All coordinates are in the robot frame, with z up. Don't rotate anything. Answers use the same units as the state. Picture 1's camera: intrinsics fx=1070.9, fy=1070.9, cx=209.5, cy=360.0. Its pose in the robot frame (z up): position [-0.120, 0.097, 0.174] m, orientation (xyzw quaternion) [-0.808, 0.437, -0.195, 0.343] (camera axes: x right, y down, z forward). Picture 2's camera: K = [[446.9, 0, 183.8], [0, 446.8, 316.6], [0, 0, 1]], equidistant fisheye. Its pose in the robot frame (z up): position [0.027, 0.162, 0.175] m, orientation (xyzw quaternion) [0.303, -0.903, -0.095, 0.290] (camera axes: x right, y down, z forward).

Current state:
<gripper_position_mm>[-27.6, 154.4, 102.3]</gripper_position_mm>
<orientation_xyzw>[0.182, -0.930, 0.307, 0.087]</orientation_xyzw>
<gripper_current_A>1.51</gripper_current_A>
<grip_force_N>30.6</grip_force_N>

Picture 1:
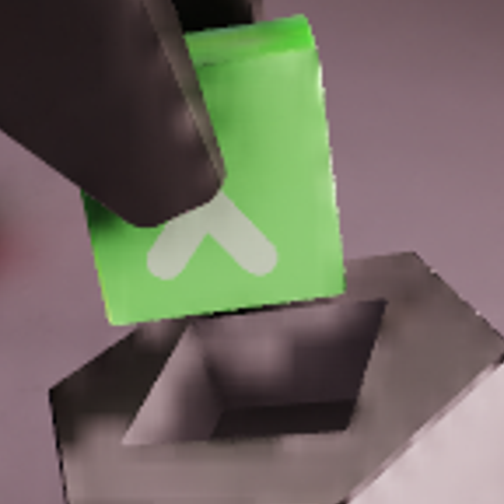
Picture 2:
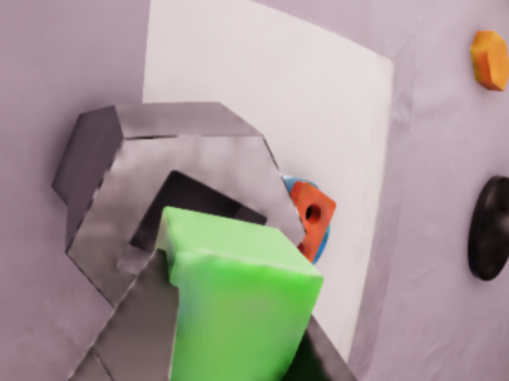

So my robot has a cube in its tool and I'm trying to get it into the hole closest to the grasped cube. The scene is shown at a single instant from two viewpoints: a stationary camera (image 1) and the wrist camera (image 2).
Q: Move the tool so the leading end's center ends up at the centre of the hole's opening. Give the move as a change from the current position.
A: [-0.1, -5.1, -14.0]

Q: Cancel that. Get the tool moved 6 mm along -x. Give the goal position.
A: [-33.6, 154.4, 102.3]

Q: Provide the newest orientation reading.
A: [0.182, -0.930, 0.307, 0.087]
